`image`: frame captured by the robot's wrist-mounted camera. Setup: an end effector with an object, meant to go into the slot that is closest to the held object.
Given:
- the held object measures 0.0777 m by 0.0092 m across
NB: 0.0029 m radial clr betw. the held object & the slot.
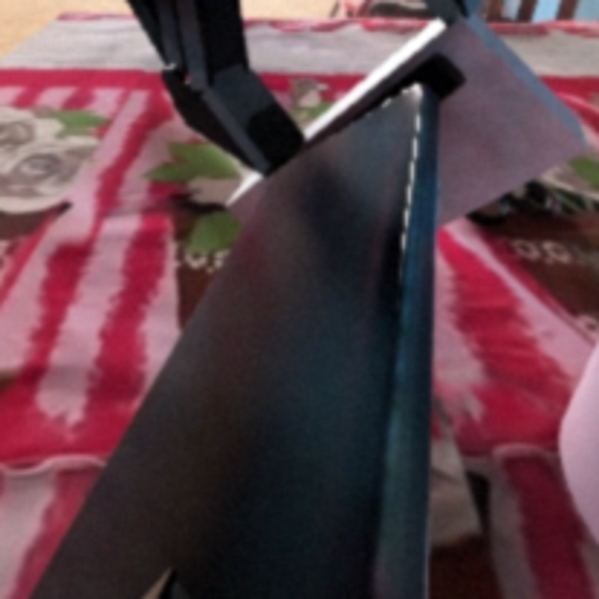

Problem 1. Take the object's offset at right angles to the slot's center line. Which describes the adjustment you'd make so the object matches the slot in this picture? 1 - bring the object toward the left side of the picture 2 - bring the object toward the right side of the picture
2

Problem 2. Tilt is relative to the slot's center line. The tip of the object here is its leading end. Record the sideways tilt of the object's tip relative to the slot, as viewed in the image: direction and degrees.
Left, 4°

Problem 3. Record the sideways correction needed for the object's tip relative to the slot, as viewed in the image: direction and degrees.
Right, 4°

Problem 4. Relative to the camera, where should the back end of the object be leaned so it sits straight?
Away from the camera

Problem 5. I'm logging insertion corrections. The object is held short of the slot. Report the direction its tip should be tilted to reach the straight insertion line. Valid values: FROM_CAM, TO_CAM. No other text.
TO_CAM

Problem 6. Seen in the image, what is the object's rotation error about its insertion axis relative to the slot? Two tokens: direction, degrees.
clockwise 7
